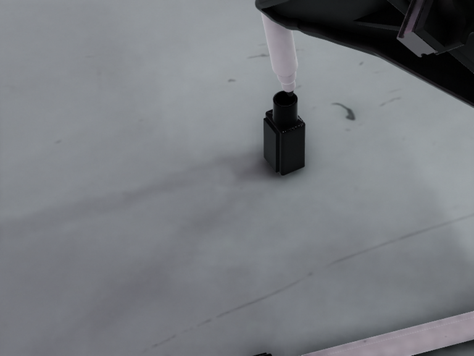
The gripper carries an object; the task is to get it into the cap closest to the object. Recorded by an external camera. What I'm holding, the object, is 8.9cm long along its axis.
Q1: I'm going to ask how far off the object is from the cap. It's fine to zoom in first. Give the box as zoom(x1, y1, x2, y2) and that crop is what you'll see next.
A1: zoom(240, 40, 340, 140)
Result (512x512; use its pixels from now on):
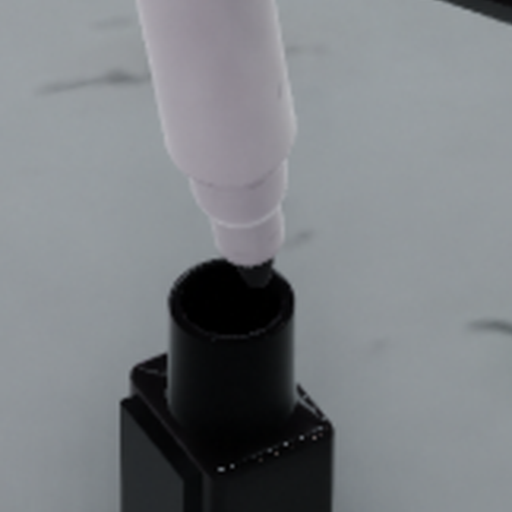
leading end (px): [258, 279]
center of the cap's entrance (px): [231, 299]
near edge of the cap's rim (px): [231, 335]
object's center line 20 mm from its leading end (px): [227, 118]
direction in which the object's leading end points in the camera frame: [0.14, 0.50, 0.86]
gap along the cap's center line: 3 mm
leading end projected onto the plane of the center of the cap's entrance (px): [257, 313]
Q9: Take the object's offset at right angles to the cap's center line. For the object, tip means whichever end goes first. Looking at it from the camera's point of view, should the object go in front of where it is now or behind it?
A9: behind
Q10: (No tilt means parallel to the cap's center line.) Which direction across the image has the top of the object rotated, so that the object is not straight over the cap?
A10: Left
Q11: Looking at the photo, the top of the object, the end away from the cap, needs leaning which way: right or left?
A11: right
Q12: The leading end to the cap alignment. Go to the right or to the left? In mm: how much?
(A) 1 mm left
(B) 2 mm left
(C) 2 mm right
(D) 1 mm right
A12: B
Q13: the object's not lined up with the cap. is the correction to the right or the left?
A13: to the left
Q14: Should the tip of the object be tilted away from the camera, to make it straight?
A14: No
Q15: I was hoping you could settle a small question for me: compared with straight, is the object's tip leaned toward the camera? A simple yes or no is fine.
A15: No
